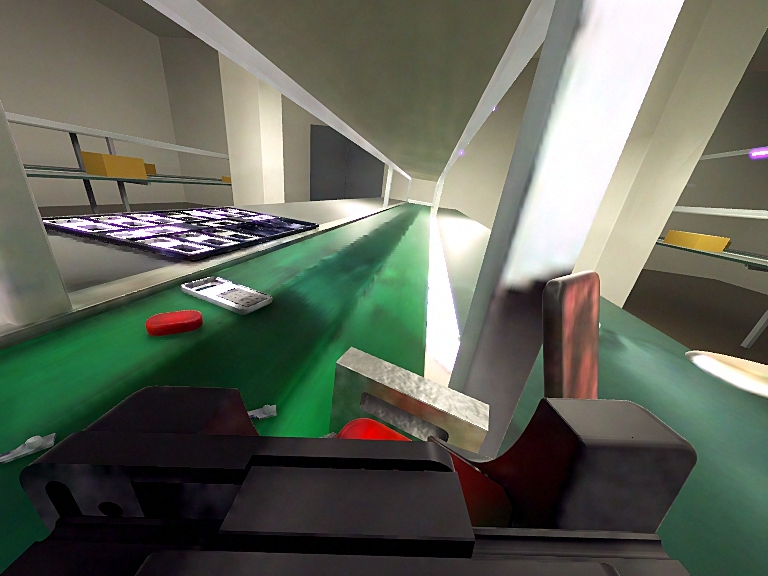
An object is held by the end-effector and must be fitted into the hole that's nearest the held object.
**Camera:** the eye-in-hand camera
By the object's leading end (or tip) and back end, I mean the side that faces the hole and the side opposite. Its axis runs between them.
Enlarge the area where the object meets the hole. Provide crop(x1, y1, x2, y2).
crop(310, 350, 490, 530)
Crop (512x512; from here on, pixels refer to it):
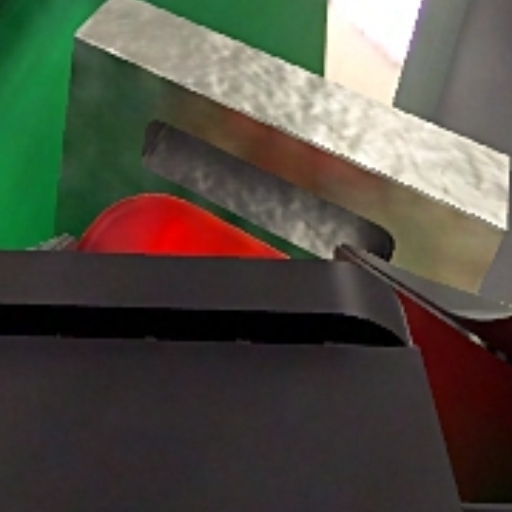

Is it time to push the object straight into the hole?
No. Tilt the object's back end 12° toward the viewer, pivoting on its leading end. Then slide it straight in.

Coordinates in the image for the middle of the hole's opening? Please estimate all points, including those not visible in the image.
(259, 197)

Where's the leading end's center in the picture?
(240, 241)

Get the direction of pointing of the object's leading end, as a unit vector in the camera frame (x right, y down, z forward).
[0.45, -0.47, 0.76]

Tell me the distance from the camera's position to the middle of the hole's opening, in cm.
17.9 cm

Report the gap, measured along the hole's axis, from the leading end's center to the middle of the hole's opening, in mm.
12.5 mm

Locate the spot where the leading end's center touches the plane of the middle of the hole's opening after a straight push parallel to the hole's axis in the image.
(260, 196)

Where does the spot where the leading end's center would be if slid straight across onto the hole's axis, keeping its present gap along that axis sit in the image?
(239, 242)
